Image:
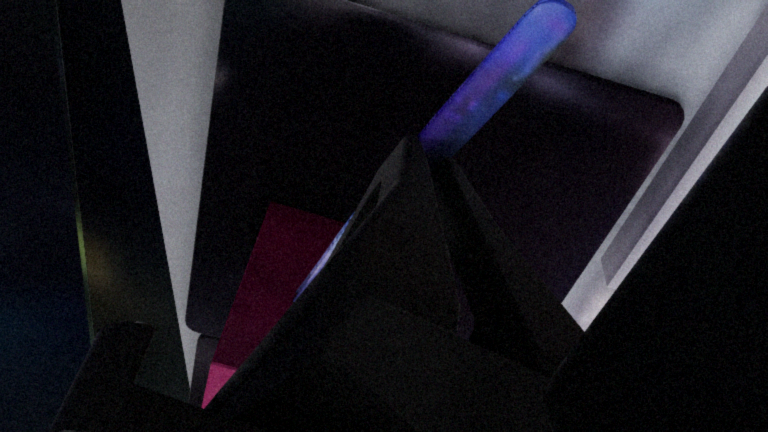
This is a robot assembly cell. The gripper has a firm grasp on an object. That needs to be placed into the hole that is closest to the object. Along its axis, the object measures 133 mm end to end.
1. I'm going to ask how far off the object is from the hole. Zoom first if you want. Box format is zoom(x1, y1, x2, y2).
zoom(230, 210, 350, 330)
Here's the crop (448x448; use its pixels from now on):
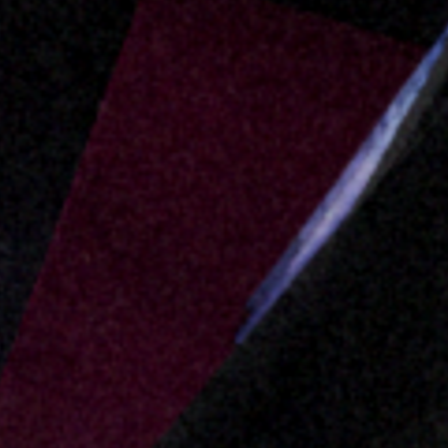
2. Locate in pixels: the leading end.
[244, 322]
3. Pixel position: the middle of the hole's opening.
[271, 329]
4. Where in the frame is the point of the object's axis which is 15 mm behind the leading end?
[314, 248]
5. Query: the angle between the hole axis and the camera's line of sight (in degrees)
42
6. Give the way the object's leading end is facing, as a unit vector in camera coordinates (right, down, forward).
[-0.49, 0.51, 0.71]
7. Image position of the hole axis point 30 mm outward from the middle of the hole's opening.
[346, 98]
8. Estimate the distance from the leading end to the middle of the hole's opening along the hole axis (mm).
2.4
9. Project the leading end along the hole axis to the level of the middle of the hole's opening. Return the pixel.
[239, 339]
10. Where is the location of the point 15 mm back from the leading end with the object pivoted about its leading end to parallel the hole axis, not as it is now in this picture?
[280, 210]
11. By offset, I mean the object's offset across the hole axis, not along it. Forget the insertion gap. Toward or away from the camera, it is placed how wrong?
Too much toward the camera
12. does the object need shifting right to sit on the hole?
yes
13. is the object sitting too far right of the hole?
no
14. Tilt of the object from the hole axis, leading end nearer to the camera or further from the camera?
Further
